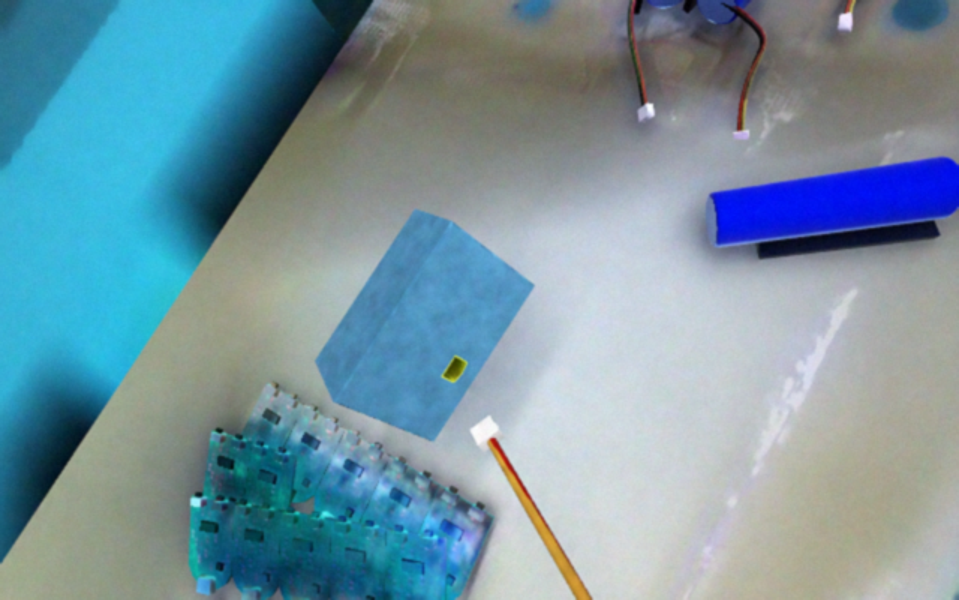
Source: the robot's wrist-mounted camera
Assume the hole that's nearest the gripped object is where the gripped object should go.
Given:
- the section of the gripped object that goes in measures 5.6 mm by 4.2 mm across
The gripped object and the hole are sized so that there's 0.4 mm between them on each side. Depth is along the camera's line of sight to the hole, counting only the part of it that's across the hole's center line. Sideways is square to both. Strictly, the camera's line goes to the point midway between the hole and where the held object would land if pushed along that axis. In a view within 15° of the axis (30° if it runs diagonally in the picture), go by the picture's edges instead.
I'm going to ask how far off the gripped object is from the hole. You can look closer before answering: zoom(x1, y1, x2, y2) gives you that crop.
zoom(340, 270, 620, 550)
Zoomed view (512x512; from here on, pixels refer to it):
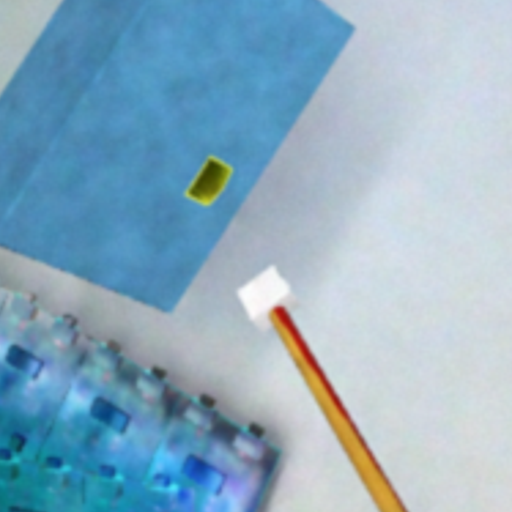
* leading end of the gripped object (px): [260, 285]
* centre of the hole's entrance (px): [210, 181]
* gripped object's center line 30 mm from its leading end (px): [371, 480]
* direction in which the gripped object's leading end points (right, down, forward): [-0.35, -0.39, 0.85]
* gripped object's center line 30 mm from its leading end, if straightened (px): [410, 444]
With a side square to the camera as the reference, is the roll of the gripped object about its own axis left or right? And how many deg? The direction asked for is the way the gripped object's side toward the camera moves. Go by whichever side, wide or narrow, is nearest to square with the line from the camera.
left, 7°
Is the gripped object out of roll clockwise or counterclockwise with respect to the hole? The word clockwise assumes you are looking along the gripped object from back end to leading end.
clockwise
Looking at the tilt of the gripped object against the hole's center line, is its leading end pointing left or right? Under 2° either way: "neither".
right
